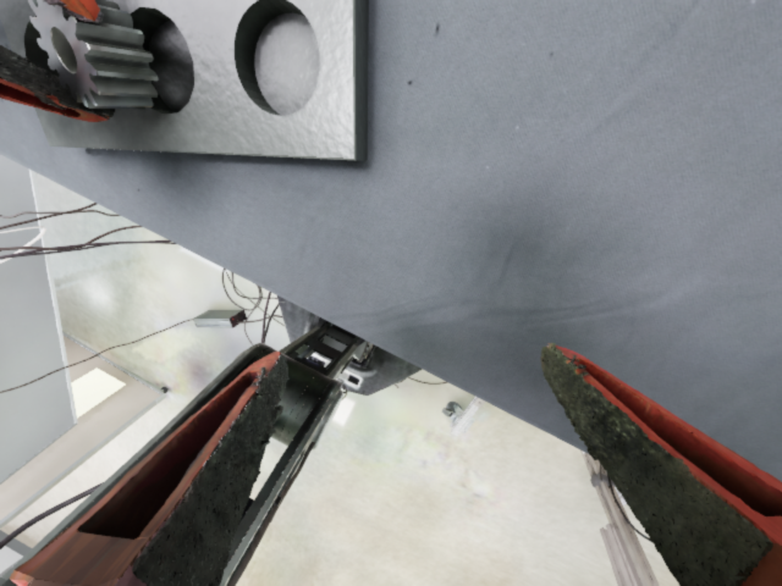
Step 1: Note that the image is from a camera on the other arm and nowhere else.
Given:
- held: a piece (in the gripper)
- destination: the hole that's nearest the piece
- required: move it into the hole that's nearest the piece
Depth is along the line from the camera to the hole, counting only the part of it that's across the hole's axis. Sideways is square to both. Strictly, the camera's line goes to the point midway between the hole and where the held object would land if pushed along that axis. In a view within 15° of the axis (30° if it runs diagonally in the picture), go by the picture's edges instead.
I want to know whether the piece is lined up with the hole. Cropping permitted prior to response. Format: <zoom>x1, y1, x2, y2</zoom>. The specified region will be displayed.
<zoom>20, 0, 260, 240</zoom>
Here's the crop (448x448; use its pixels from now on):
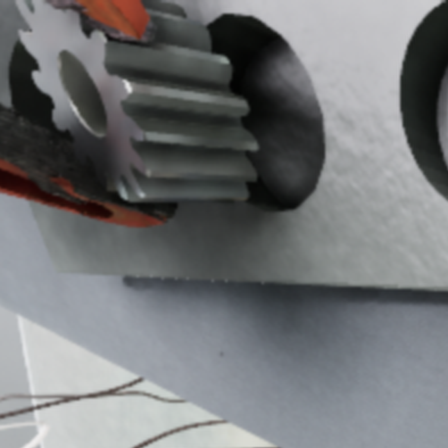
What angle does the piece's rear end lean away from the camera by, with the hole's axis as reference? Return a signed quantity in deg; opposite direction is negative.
10
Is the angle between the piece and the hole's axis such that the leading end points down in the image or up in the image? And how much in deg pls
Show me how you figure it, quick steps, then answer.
Leading end at (203, 110)
20 mm back along its center line: (110, 98)
If it were straight, that would be at (116, 83)
The difference has a component of 18.1 px down in the image
At about 5.16 px/mm, that's 18.1 / 5.16 = 3.5 mm
Its rear end leans asin(3.5 / 20) = 10° that way, so its leading end points up in the image
Answer: Up, 10°
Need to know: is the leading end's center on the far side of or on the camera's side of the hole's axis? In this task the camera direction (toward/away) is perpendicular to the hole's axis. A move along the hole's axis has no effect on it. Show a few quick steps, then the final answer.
Leading end at (203, 110), hole at (255, 118)
Gap along the axis ≈ 7.2 mm
Pushed straight in, it lands at (229, 119)
Its miss has a component of 27.9 px away from the camera
Scale that way ≈ 3.18 px/mm
Offset = 27.9 / 3.18 = 8.8 mm
Answer: Far side
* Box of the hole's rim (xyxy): [187, 13, 324, 211]
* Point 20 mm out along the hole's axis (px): (178, 93)
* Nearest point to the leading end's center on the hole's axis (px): (230, 110)
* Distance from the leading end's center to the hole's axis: 9.0 mm
